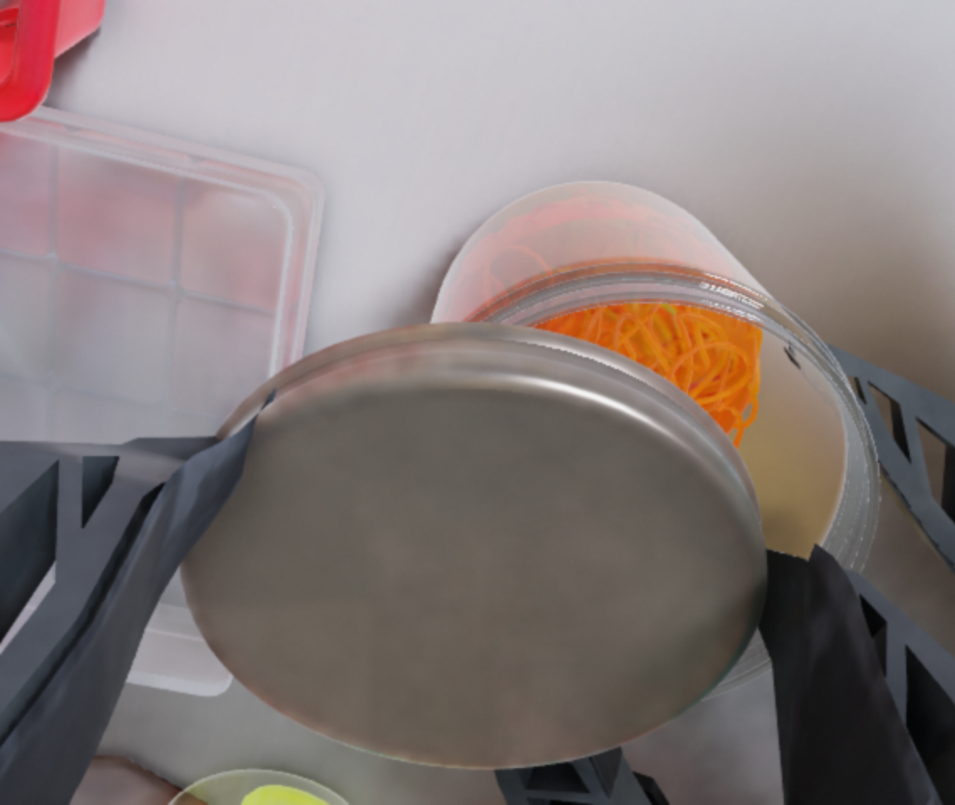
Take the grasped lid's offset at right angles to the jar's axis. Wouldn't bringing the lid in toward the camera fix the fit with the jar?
No
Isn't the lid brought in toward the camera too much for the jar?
Yes
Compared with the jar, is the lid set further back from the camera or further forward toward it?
Further forward
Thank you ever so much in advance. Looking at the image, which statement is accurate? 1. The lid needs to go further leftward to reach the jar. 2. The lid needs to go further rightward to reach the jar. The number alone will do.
2
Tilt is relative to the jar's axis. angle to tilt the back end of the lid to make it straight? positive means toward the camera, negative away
+11.5°
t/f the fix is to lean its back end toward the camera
true
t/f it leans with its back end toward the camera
false
